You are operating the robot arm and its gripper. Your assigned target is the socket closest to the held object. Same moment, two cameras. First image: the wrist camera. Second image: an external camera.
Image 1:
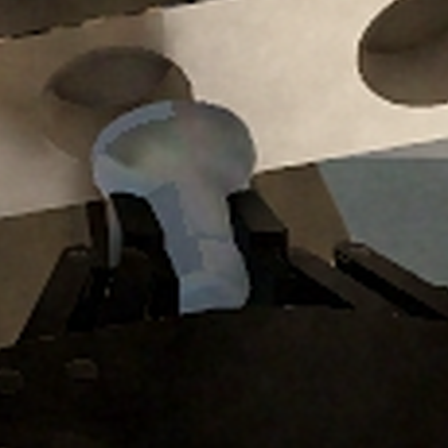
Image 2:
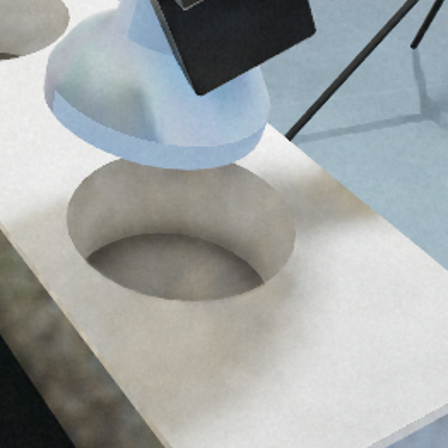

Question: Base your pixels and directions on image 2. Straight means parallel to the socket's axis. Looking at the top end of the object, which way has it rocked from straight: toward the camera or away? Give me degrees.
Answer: Away from the camera, 4°
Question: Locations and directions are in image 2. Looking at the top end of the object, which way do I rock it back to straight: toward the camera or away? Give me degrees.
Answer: Toward the camera, 4°
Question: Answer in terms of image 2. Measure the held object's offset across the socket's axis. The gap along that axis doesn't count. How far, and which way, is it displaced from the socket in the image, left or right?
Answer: 6.2 mm left
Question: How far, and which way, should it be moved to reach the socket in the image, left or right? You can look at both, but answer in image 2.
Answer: 6.2 mm right
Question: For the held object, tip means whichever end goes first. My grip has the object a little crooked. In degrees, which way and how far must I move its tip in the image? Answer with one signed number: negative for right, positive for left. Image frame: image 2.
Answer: -8°
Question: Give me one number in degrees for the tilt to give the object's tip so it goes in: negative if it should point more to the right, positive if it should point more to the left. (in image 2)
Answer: -8°
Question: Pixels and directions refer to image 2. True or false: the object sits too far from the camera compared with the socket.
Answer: True
